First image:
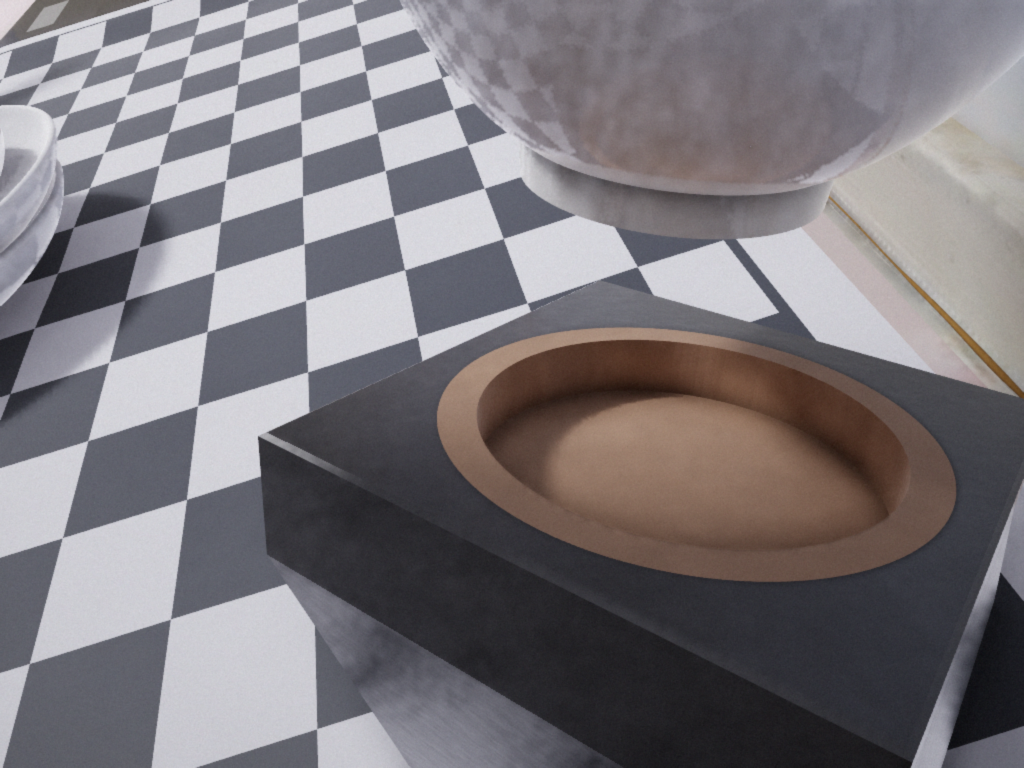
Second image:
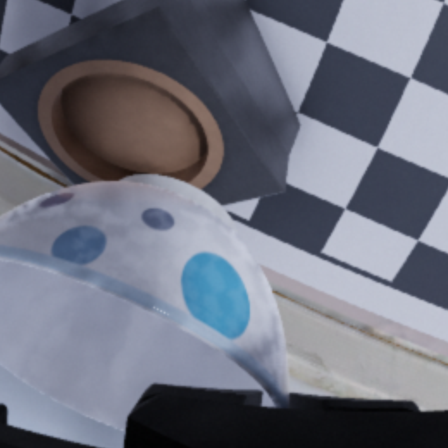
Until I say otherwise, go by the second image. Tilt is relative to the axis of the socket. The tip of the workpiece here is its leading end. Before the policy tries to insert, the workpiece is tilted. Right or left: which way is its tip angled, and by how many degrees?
Right, 7 degrees
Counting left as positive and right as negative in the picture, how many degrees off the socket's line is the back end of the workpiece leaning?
7°
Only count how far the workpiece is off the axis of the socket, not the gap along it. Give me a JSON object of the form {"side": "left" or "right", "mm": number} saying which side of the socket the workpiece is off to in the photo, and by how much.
{"side": "right", "mm": 27.1}
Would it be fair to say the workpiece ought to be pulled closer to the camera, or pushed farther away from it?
pulled
